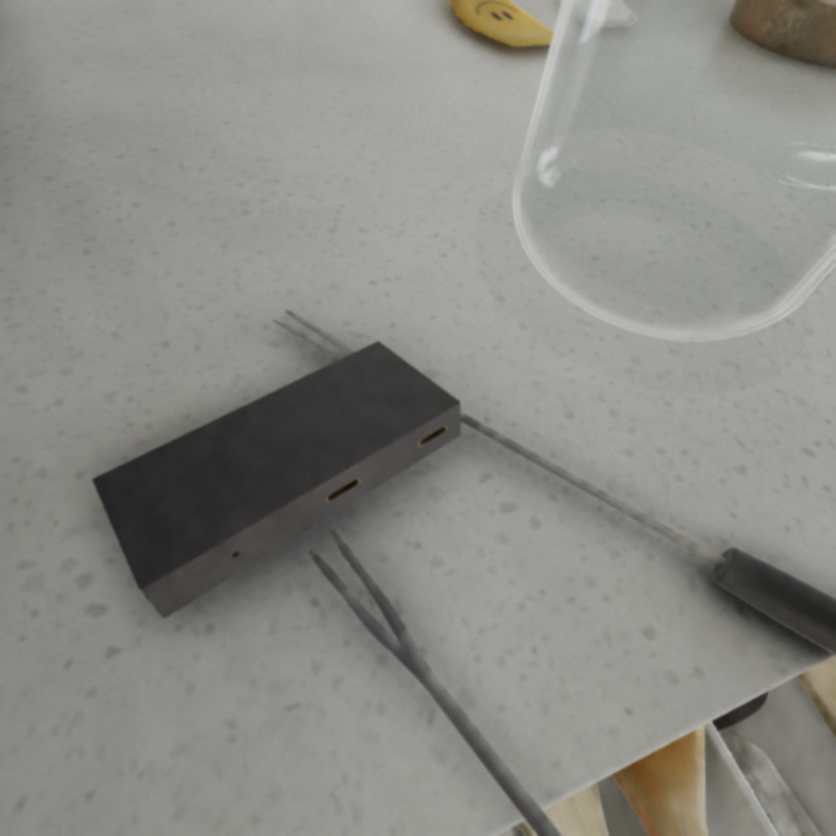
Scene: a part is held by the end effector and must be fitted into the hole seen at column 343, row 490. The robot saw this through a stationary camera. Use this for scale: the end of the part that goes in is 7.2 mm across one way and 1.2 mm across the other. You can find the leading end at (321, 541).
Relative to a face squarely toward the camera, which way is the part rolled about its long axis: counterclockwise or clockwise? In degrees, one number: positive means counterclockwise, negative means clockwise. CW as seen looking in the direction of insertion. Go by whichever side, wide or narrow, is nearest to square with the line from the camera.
5.1
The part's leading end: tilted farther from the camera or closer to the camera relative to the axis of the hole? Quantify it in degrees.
Closer, 1.7 degrees
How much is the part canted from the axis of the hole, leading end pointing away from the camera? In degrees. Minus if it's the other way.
-1.7
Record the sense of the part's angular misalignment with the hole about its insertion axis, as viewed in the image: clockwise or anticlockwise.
anticlockwise
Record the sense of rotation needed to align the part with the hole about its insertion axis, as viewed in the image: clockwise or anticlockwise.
clockwise
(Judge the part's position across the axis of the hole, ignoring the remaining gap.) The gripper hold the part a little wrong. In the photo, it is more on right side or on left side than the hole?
Left side
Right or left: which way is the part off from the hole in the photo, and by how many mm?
Left, 10 mm
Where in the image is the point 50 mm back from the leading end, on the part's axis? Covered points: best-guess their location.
(490, 759)
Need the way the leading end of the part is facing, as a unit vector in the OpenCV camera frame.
[-0.62, -0.53, 0.58]
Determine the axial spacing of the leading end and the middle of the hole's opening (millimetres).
6 mm
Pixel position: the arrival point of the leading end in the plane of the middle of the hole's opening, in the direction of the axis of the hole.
(306, 521)
